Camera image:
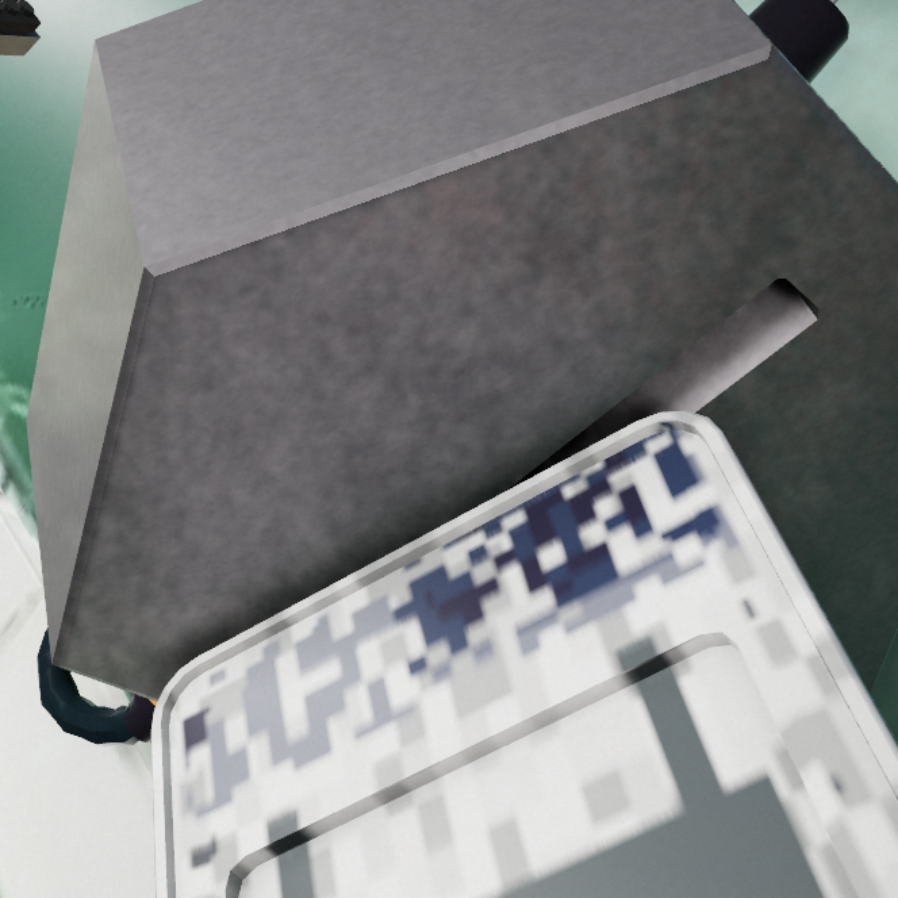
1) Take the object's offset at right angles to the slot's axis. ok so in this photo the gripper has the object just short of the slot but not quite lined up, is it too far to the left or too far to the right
too far to the left

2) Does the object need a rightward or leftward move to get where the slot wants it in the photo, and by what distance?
Rightward, 16.2 mm

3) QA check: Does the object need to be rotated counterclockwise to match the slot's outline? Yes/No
Yes

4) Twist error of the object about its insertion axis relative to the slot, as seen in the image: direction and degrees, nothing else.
clockwise 13°

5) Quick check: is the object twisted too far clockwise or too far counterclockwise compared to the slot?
clockwise

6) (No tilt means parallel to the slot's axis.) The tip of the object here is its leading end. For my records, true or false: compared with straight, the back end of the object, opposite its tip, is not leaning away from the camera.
True

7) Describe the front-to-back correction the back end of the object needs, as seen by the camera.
Leaning away from the camera

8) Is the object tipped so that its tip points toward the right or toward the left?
Its tip points toward the right.
